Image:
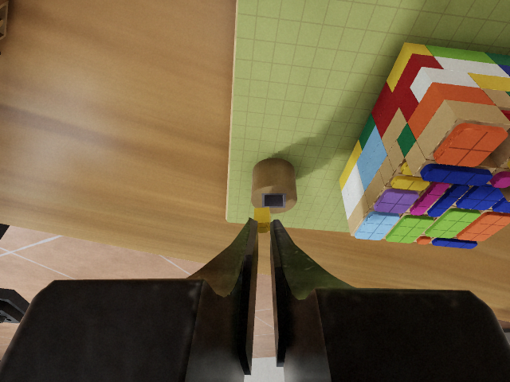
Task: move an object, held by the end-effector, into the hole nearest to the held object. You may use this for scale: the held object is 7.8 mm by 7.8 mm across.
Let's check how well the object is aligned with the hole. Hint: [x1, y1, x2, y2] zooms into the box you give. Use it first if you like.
[210, 170, 310, 270]
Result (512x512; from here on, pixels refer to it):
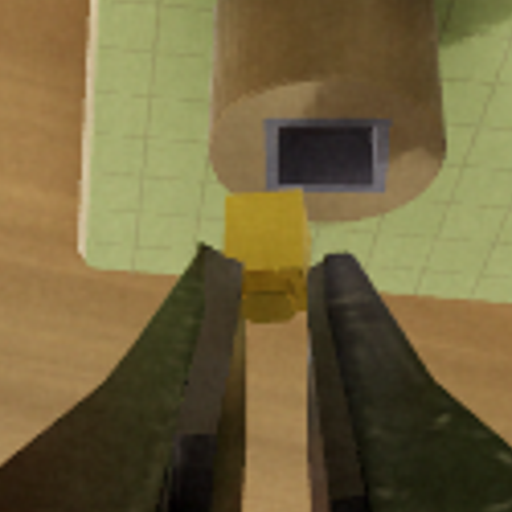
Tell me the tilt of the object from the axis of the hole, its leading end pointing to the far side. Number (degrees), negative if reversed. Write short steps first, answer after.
If it were straight, the object would be seen about 55° from end-on
It's seen about 54° from end-on
Its rear end leans 55 - 54 = 1° to the near side, so its leading end points to the far side
Final answer: 1
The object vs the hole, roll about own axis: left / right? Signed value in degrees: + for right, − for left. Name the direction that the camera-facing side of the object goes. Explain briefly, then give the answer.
Across its leading end, its midline runs from (230, 217) to (305, 212)
Matched to the hole, that would run from (230, 214) to (306, 214)
So it's rolled about 7° left
Final answer: -7
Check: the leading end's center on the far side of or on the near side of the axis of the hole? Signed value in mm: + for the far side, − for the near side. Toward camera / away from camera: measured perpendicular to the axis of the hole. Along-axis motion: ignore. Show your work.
Leading end at (268, 214), hole at (326, 156)
Gap along the axis ≈ 6.1 mm
Pushed straight in, it lands at (268, 168)
Its miss has a component of 11.7 px to the far side
Scale that way ≈ 5.76 px/mm
Offset = 11.7 / 5.76 = 2.0 mm
Final answer: 2.0
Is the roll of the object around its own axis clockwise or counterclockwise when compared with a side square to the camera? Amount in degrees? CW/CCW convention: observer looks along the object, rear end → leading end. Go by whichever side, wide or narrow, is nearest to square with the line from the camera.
Counterclockwise, 8°
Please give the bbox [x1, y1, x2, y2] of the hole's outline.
[276, 125, 378, 186]
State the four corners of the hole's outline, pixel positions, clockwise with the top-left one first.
(276, 125), (378, 125), (373, 186), (277, 185)
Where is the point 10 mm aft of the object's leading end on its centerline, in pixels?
(267, 296)
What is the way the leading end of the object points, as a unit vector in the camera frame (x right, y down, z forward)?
[0.02, -0.76, 0.65]
